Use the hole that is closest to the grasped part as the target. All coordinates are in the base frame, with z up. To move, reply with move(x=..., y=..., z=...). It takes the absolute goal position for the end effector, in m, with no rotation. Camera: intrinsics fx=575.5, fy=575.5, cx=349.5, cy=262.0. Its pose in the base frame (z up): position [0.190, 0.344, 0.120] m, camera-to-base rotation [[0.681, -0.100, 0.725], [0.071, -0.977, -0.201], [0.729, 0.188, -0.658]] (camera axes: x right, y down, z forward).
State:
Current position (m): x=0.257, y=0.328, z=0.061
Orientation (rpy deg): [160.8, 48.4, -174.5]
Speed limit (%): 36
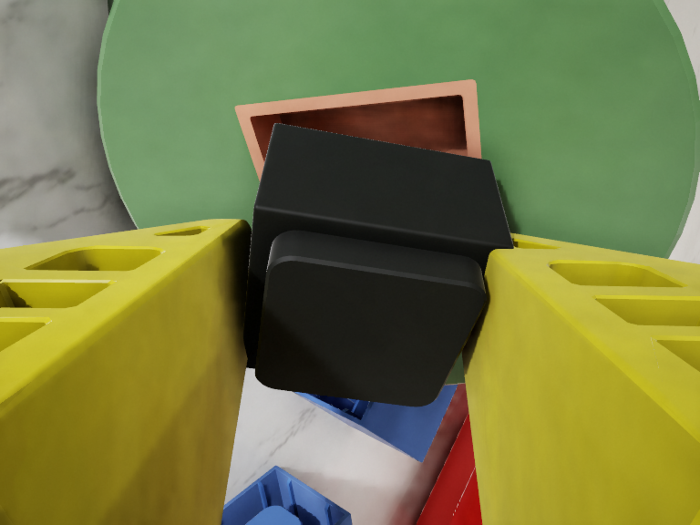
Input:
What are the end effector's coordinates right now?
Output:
x=0.257, y=0.328, z=0.061
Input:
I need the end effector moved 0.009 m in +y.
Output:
move(x=0.257, y=0.337, z=0.061)
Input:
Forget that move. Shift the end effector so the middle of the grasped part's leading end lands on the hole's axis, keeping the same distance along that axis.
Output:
move(x=0.257, y=0.328, z=0.061)
